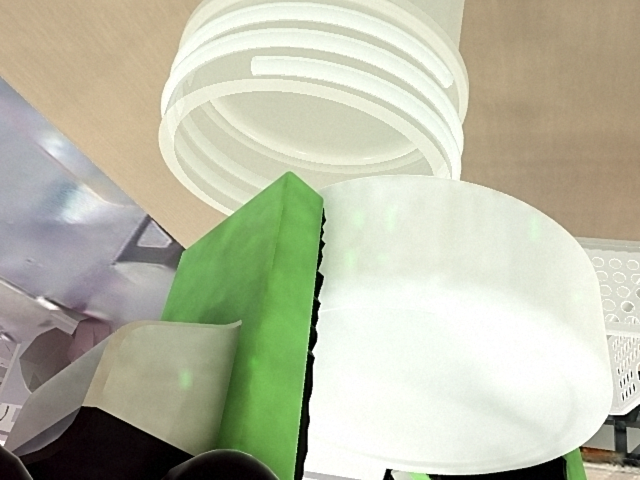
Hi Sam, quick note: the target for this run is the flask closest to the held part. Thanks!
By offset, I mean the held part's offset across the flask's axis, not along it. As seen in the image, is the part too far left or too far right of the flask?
Too far right
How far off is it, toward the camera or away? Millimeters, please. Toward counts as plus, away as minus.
-11.0 mm
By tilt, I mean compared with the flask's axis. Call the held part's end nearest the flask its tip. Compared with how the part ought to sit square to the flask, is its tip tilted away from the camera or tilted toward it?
Away from the camera
